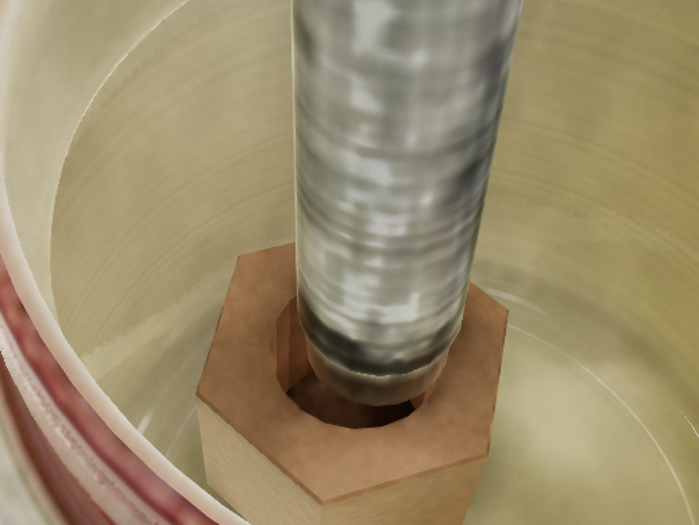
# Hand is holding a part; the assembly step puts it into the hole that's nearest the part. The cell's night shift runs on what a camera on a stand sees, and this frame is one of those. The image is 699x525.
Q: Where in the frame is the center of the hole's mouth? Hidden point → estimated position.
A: (357, 348)
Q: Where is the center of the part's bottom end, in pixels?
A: (376, 351)
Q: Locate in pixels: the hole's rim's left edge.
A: (270, 336)
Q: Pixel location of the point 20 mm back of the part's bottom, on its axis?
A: (385, 244)
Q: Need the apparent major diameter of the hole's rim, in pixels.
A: 174
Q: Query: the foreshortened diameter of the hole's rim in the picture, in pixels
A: 152
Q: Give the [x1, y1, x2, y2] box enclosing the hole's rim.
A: [270, 275, 443, 428]
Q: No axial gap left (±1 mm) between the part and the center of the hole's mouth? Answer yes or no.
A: yes
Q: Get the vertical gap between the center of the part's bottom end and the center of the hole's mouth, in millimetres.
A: 1
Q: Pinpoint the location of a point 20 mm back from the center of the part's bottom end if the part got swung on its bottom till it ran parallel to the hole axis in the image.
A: (391, 252)
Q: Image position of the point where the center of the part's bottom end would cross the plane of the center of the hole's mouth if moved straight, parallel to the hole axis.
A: (375, 354)
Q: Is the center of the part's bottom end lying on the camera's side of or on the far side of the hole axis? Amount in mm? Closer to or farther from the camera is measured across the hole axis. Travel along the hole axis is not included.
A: 0 mm
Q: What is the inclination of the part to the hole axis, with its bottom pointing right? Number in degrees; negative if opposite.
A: 1.9
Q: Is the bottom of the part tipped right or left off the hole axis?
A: right
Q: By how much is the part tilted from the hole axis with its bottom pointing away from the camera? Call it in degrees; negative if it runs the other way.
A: -2.6
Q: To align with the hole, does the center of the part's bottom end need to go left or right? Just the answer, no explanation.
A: left
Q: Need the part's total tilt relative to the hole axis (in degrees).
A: 3.3
